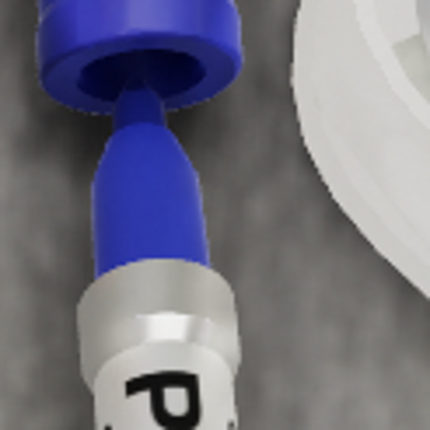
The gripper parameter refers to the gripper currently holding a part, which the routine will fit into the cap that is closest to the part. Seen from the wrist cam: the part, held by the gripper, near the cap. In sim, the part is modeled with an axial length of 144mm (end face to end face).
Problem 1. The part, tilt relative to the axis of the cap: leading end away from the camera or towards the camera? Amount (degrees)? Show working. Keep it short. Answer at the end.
If it were straight, the part would be seen about 66° from end-on
It's seen about 46° from end-on
Its tail end leans 66 - 46 = 20° towards the camera, so its leading end points away from the camera
Answer: away, 20°
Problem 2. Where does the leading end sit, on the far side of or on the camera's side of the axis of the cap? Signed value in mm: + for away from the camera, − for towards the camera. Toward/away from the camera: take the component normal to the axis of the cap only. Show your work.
Leading end at (135, 82), cap at (140, 77)
Gap along the axis ≈ 0.4 mm
Pushed straight in, it lands at (135, 76)
Its miss has a component of 0.7 px towards the camera
Scale that way ≈ 5.21 px/mm
Offset = 0.7 / 5.21 = 0.1 mm
Answer: -0.1
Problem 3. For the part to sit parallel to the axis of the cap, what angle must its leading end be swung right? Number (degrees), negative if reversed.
1
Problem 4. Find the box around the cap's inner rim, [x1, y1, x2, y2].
[79, 51, 201, 101]
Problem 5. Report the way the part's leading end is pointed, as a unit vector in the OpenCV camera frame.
[0.01, -0.83, 0.56]
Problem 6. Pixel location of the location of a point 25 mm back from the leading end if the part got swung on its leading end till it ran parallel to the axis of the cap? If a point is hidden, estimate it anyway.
(155, 386)
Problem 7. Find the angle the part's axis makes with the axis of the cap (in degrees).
20°
